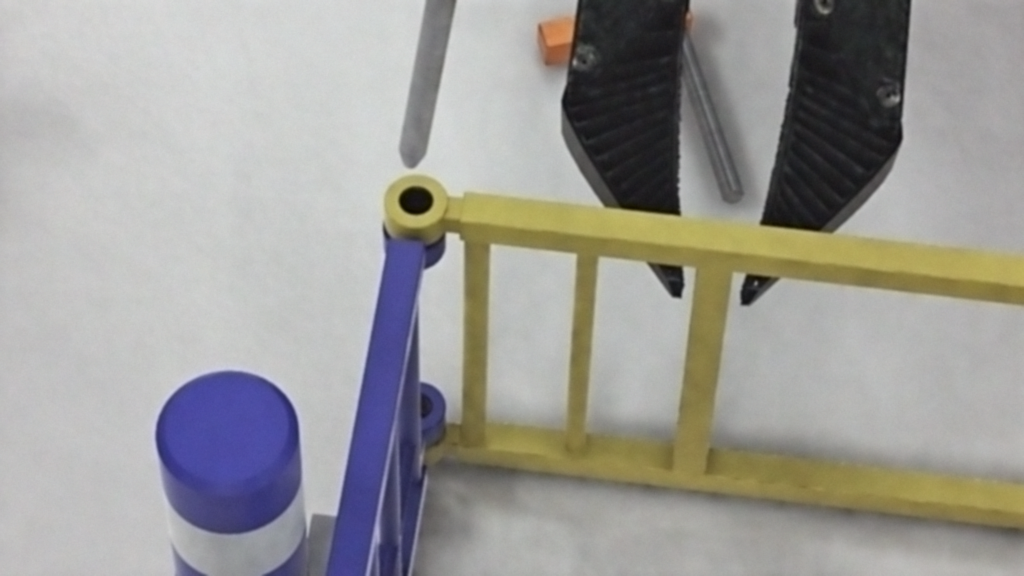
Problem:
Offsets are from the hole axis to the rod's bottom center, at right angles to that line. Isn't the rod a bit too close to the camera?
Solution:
Yes

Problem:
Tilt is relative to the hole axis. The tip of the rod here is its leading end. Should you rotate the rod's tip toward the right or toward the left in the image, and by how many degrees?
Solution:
Toward the right, 6.3°

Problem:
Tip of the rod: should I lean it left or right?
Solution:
Right.

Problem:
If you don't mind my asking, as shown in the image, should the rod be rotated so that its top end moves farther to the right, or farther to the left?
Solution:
Its top end should move 6.3° farther to the left.

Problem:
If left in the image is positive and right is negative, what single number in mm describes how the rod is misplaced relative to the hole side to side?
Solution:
+1.1 mm

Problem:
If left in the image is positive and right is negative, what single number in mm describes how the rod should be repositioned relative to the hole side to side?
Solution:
-1.1 mm

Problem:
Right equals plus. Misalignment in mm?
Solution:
-1.1 mm
